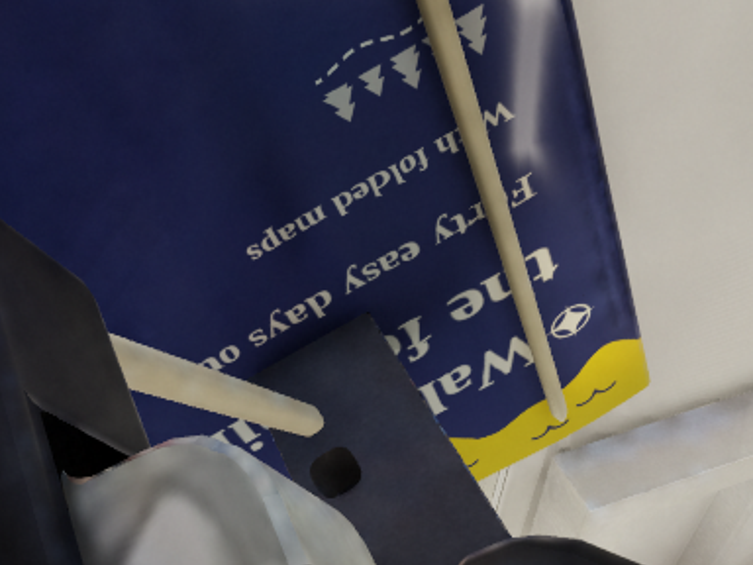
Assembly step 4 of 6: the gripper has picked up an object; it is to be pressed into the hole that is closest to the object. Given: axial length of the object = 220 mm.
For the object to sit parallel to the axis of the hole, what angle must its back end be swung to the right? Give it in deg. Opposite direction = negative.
-1
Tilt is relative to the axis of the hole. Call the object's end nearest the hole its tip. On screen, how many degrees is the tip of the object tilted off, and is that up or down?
23°, up
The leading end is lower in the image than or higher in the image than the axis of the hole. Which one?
Higher
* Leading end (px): (309, 420)
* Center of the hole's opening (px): (335, 472)
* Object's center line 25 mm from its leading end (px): (274, 409)
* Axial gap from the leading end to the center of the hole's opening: 20.2 mm
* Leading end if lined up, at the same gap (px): (303, 427)
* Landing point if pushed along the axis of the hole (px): (340, 466)
